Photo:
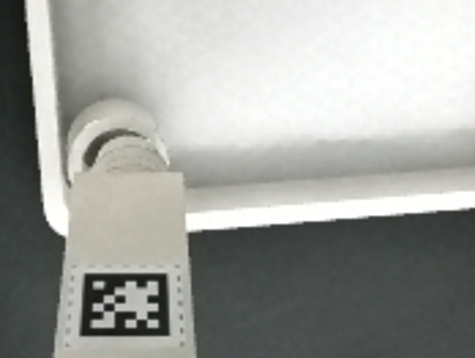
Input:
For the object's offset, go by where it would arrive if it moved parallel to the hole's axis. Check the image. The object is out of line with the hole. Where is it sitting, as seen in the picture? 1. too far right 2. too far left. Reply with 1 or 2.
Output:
1

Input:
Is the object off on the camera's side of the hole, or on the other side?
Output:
the camera's side

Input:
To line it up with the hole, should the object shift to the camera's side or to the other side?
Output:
the other side

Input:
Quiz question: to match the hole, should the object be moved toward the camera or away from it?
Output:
Away from it

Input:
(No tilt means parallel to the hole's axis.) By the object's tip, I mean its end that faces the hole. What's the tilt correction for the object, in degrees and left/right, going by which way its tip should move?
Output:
8.7° left

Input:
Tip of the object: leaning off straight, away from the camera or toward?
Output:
Toward
